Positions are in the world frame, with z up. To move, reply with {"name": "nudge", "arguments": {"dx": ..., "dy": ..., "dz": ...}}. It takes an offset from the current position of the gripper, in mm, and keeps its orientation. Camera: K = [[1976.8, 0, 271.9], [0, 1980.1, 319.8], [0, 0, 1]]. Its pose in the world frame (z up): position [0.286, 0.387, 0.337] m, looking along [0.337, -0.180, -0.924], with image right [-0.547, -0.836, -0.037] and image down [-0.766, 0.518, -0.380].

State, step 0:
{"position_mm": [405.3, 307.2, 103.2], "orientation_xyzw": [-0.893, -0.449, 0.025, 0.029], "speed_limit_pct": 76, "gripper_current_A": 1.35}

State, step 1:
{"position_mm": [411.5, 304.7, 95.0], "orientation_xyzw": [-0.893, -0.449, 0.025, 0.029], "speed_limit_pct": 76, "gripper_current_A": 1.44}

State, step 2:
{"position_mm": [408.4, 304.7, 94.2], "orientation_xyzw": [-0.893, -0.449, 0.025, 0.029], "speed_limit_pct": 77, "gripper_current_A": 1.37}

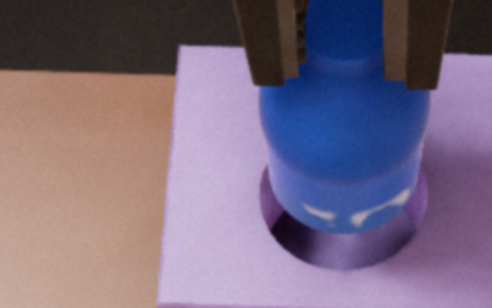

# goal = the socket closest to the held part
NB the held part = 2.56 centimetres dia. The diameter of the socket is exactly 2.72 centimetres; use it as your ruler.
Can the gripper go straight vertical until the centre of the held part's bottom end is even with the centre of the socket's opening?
{"name": "nudge", "arguments": {"dx": 0.0, "dy": 0.0, "dz": -8.4}}

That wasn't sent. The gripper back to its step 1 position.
{"name": "nudge", "arguments": {"dx": 3.1, "dy": 0.0, "dz": 0.8}}
